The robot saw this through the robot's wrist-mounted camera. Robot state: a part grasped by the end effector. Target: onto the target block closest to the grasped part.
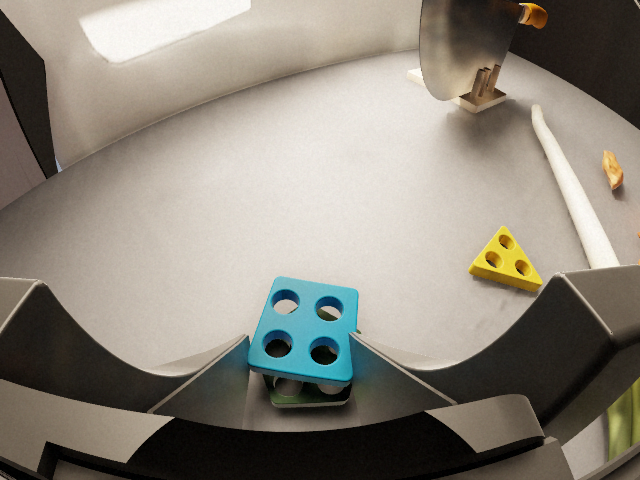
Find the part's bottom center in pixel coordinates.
(306, 332)

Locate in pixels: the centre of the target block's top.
(308, 354)

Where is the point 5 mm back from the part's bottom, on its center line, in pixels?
(306, 328)

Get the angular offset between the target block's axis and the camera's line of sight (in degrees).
21°

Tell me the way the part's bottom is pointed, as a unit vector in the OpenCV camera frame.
[-0.05, 0.66, 0.75]

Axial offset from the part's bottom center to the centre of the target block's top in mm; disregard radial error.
5.6 mm

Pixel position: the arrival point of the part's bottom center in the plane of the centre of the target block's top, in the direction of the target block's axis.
(306, 337)

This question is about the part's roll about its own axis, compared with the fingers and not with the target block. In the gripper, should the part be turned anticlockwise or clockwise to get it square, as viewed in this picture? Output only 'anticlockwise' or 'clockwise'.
anticlockwise

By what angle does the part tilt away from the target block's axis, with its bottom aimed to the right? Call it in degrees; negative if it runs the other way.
1

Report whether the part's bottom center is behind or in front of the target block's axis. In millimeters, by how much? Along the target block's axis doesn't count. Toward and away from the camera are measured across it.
behind, 7.8 mm

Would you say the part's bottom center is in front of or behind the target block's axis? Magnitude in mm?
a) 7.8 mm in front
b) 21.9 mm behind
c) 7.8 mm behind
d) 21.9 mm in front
c

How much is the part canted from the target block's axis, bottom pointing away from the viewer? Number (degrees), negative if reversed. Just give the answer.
-1

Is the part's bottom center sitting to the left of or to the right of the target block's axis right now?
left

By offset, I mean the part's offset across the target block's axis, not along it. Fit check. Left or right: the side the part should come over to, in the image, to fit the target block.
Right
